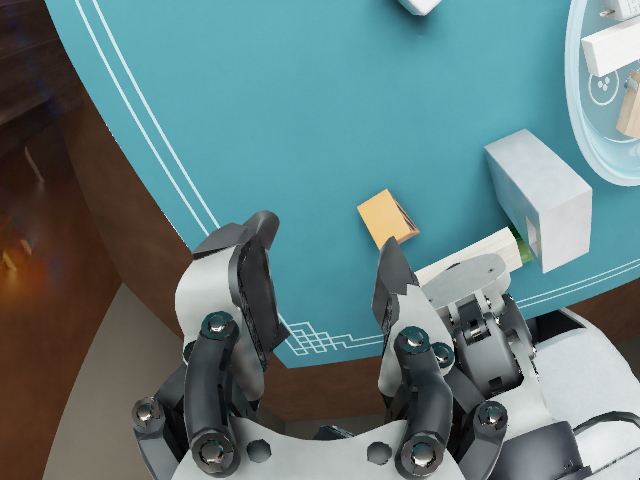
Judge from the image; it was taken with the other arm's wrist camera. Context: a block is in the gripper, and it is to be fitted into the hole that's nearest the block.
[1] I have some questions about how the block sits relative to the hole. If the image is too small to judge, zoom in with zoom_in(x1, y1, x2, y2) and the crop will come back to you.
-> zoom_in(480, 190, 580, 290)
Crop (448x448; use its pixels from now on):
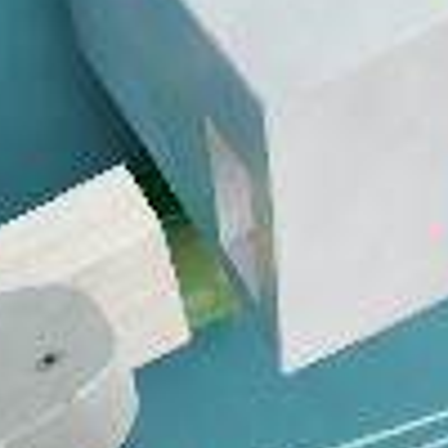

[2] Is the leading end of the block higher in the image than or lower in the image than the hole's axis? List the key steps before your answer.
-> Leading end at (159, 253), hole at (233, 211)
Gap along the axis ≈ 14.6 mm
Pushed straight in, it lands at (238, 217)
Its miss has a component of 7.3 px toward the bottom of the picture
Scale that way ≈ 6.35 px/mm
Offset = 7.3 / 6.35 = 1.1 mm
So: Lower

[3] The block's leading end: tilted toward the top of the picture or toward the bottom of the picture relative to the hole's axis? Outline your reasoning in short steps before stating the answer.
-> Leading end at (159, 253)
10 mm back along its center line: (104, 281)
If it were straight, that would be at (104, 278)
The difference has a component of 3.5 px toward the bottom of the picture
At about 6.37 px/mm, that's 3.5 / 6.37 = 0.5 mm
Its rear end leans asin(0.5 / 10) = 3° that way, so its leading end points toward the top of the picture
So: Up
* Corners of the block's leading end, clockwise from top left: (122, 161), (161, 225), (191, 340), (157, 278)
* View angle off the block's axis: 83°
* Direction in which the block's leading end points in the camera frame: [0.81, -0.44, -0.40]
